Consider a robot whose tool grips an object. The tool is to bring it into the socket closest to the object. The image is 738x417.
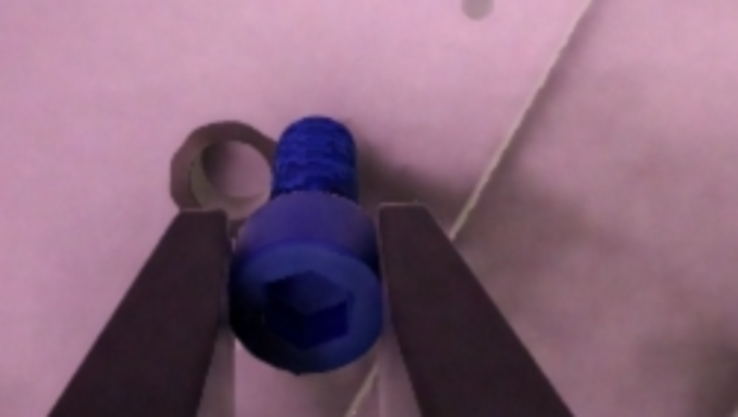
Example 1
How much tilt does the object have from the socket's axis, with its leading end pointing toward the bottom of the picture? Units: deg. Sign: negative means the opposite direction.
-14
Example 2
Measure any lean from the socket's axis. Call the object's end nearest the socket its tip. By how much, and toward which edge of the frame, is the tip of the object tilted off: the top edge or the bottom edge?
14° toward the top edge
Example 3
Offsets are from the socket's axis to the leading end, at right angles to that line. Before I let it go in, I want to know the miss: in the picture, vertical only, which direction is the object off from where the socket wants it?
Up
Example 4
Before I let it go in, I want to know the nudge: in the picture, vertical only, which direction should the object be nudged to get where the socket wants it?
Down
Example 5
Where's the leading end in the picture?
(316, 149)
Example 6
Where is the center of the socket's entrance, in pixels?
(230, 181)
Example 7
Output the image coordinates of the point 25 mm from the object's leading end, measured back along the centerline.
(303, 285)
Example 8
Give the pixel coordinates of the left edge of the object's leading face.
(276, 149)
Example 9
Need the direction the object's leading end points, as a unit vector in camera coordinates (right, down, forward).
[-0.02, -0.42, 0.91]
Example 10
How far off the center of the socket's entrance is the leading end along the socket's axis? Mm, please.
1.8 mm
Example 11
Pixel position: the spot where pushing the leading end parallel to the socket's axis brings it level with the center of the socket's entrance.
(317, 145)
